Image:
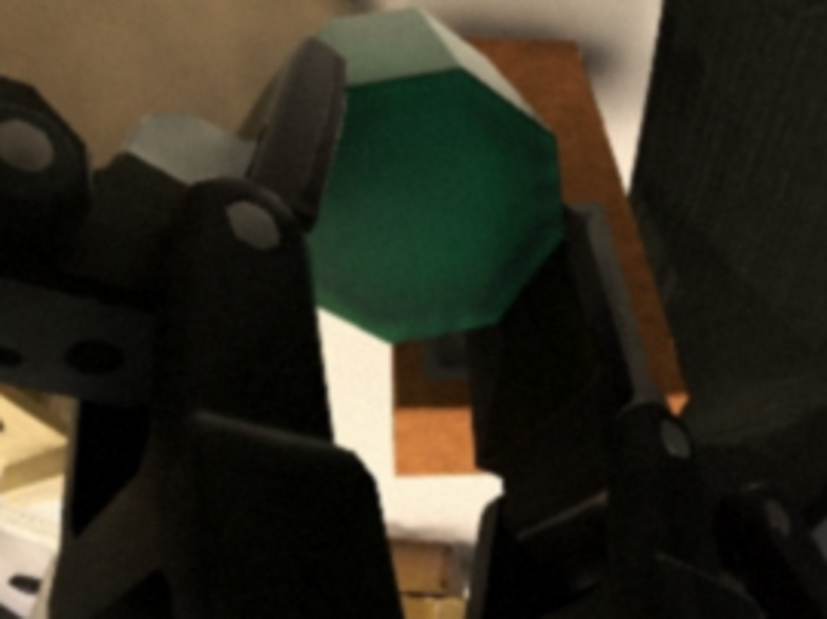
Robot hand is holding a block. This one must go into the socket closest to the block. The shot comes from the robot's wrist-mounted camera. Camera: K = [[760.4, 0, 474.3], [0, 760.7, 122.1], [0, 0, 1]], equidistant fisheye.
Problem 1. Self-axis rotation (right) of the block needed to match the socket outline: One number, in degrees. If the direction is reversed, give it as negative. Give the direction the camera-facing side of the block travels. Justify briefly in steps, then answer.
Across its leading end, its midline runs from x=366, y=274 to x=478, y=253
Matched to the socket, that would run from x=366, y=270 to x=479, y=257
So it's rolled about 7° right
Final answer: -7

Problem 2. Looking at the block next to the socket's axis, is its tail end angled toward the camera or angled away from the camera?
Away

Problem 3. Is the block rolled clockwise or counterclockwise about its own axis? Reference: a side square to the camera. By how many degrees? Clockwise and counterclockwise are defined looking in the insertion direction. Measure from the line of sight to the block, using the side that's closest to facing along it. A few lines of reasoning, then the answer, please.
Across its leading end, its midline runs from x=366, y=274 to x=478, y=253
Square to the camera, that would run from x=366, y=272 to x=478, y=255
So it's rolled about 4° counterclockwise
Final answer: Counterclockwise, 4°

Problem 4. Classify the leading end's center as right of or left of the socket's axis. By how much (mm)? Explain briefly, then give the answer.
Leading end at x=422, y=264, socket at x=524, y=282
Gap along the axis ≈ 29.0 mm
Pushed straight in, it lands at x=417, y=360
Its miss has a component of 94.9 px left
Scale that way ≈ 5.02 px/mm
Offset = 94.9 / 5.02 = 18.9 mm
Final answer: Left, 18.9 mm

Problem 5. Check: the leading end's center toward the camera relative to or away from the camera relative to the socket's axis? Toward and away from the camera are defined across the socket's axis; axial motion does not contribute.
Toward

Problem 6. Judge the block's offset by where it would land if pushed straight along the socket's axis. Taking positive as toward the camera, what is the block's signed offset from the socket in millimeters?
+23.2 mm

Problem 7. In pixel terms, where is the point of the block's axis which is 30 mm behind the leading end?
x=397, y=88

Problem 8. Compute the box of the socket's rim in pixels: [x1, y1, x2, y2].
[428, 211, 633, 367]

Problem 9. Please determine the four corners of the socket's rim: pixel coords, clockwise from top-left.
x=428, y=212, x=594, y=211, x=633, y=359, x=438, y=367

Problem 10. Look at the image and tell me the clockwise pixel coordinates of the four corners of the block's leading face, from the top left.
x=357, y=218, x=455, y=201, x=508, y=322, x=378, y=348

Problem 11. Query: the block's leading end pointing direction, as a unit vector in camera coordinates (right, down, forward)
[0.10, 0.93, 0.36]

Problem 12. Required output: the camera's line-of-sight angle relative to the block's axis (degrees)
59°

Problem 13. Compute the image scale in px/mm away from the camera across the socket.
3.7
